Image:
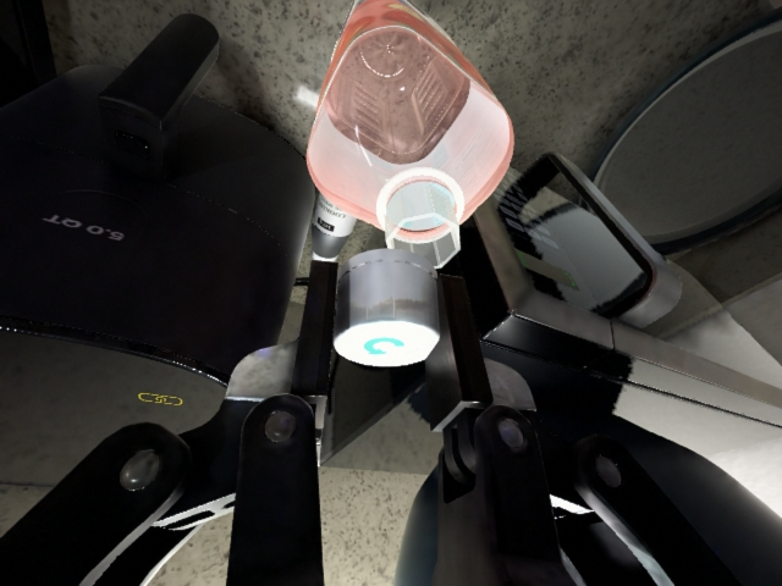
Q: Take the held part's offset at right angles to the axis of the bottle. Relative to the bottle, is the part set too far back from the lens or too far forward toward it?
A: Too far back from the lens, 3.4 mm.

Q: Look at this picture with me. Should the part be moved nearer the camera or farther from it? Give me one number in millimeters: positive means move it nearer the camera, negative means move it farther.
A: +3.4 mm

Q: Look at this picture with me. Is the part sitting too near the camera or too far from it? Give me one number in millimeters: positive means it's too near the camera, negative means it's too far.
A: -3.4 mm

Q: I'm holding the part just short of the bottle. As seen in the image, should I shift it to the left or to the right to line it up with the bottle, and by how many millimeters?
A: To the right, 12.6 mm

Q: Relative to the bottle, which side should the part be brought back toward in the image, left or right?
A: Right

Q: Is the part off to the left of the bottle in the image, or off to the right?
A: It's off to the left.

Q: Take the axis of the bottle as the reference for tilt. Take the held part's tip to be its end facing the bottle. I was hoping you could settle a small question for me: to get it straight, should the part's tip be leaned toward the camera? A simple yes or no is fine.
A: No

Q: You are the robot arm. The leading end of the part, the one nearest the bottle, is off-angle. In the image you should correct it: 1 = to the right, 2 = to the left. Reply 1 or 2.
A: 2

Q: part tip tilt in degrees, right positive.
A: 3

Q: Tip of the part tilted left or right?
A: Right
